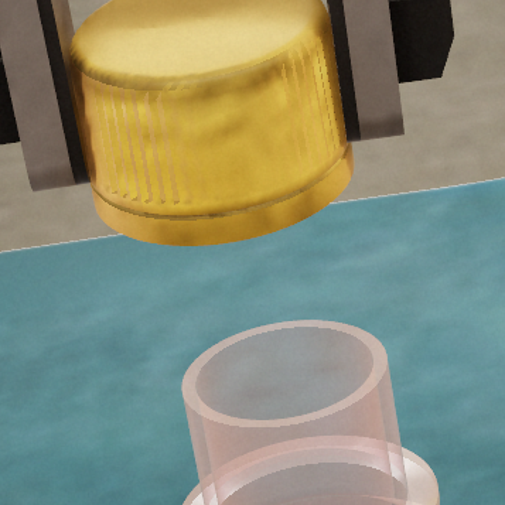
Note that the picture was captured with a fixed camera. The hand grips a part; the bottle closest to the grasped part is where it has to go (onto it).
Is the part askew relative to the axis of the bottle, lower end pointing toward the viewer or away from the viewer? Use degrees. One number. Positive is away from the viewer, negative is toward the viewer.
1
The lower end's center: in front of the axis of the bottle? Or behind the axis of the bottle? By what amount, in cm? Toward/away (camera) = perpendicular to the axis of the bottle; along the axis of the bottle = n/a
in front, 0.46 cm
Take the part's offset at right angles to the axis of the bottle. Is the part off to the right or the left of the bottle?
It's off to the left.
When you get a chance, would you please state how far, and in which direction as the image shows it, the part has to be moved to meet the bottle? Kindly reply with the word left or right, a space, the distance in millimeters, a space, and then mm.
right 3.3 mm
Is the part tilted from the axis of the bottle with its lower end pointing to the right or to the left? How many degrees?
0°
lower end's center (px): [224, 179]
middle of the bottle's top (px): [284, 371]
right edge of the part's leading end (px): [353, 157]
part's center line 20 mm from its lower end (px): [196, 25]
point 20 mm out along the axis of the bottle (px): [260, 226]
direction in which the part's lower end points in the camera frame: [0.14, 0.85, 0.51]
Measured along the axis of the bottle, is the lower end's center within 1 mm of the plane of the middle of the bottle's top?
no
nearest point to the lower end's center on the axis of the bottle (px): [249, 157]
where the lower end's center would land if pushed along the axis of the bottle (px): [260, 395]
